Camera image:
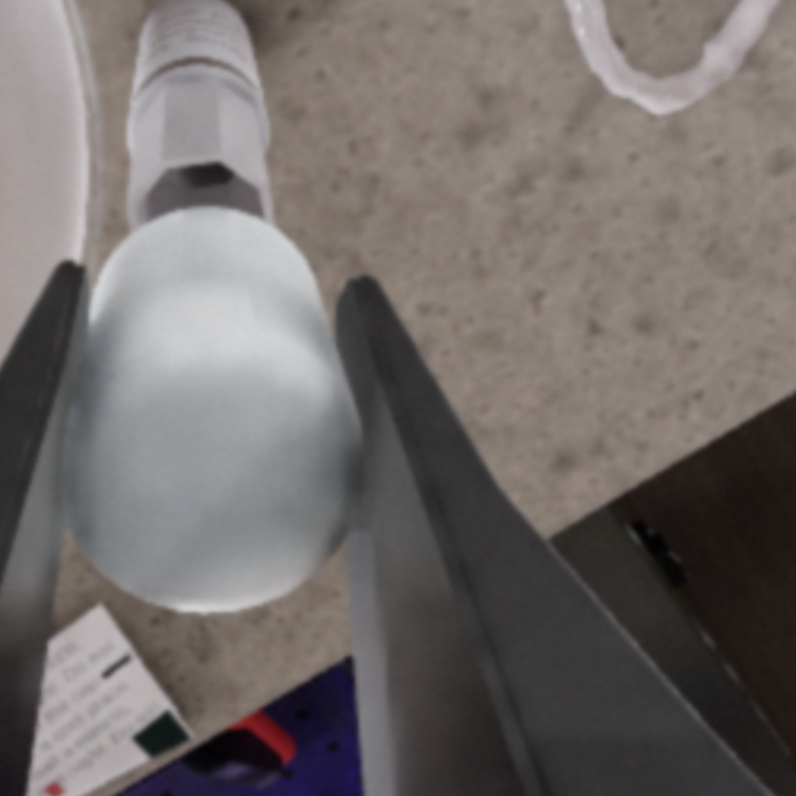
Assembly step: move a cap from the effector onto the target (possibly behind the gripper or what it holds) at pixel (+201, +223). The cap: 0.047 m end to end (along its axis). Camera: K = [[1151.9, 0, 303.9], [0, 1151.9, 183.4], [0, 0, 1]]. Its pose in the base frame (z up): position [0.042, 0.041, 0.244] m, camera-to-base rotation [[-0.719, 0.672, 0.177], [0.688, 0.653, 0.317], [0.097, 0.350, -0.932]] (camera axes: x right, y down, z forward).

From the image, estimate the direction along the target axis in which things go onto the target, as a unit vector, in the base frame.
[0.00, 0.00, -1.00]

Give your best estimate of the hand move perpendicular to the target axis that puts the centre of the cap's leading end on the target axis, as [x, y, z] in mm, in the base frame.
[0.8, 0.5, 0.0]

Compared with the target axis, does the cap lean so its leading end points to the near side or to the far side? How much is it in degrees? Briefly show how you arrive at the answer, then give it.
If it were straight, the cap would be seen about 27° from end-on
It's seen about 21° from end-on
Its tail end leans 27 - 21 = 6° to the near side, so its leading end points to the far side
So: Far side, 6 degrees

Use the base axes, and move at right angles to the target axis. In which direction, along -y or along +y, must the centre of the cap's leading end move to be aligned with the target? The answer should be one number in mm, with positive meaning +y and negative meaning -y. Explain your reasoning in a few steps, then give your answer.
Move right ≈ -0.2 mm, along [-0.73, 0.69, 0.00]
Move to the far side ≈ 0.9 mm, along [0.69, 0.73, 0.00]
y: -0.2 × 0.69 + 0.9 × 0.73 = 0.5 mm
So: 0.5

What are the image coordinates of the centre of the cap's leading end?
(206, 309)

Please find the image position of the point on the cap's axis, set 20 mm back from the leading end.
(209, 371)

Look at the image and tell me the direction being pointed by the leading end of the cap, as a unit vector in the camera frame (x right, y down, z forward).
[-0.10, -0.25, 0.96]

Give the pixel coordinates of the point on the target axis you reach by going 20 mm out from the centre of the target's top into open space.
(203, 276)

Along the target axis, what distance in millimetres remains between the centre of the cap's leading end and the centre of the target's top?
32.2 mm

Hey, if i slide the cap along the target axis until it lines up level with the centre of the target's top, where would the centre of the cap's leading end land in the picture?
(203, 218)
